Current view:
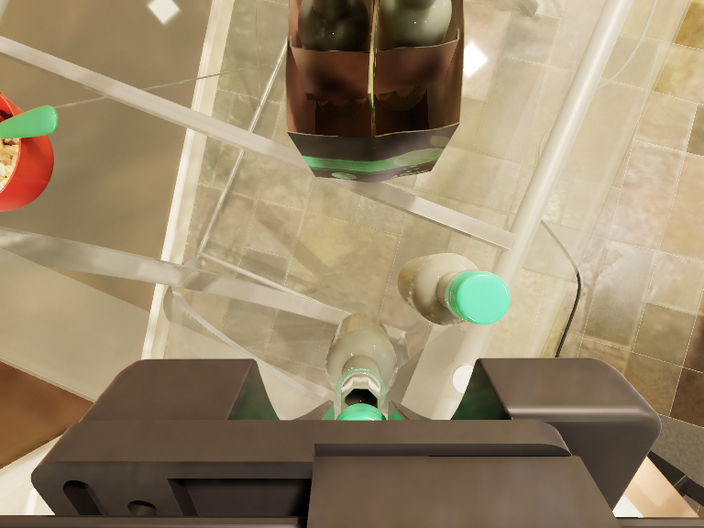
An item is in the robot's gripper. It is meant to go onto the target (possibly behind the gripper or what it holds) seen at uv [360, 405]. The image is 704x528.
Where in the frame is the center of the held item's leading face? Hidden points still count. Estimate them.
(361, 434)
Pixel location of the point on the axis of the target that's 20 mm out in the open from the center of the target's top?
(360, 424)
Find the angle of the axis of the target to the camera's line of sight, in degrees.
22
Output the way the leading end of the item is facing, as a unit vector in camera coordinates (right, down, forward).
[0.01, 0.18, 0.98]
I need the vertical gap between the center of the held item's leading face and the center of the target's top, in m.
0.0109
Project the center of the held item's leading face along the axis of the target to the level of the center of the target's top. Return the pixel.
(361, 422)
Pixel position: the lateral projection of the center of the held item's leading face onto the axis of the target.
(360, 415)
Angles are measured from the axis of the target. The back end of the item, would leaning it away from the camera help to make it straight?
Yes
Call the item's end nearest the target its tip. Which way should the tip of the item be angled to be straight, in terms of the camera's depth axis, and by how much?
Toward the camera, 10°
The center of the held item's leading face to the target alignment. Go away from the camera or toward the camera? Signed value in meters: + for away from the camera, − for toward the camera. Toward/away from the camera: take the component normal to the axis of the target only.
-0.0082
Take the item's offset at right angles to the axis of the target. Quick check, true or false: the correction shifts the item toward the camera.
True
